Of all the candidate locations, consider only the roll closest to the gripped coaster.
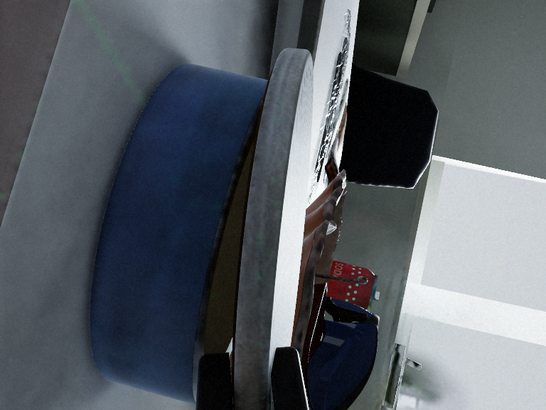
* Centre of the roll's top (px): (245, 242)
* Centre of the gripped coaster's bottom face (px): (265, 243)
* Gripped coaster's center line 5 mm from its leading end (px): (284, 245)
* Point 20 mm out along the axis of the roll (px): (310, 258)
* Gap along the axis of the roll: 0.79 cm
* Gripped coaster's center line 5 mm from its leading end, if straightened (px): (283, 247)
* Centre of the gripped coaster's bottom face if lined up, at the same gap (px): (270, 249)
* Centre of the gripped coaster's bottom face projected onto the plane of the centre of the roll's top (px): (237, 236)
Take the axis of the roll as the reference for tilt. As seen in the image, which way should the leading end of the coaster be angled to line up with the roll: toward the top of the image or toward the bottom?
top
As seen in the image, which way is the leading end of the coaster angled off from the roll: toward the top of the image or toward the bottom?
bottom
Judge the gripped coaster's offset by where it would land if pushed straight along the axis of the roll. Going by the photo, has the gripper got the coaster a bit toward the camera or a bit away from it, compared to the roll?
A bit toward the camera, 16.1 mm.
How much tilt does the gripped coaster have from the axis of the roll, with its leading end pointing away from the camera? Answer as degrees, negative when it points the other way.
-0.5
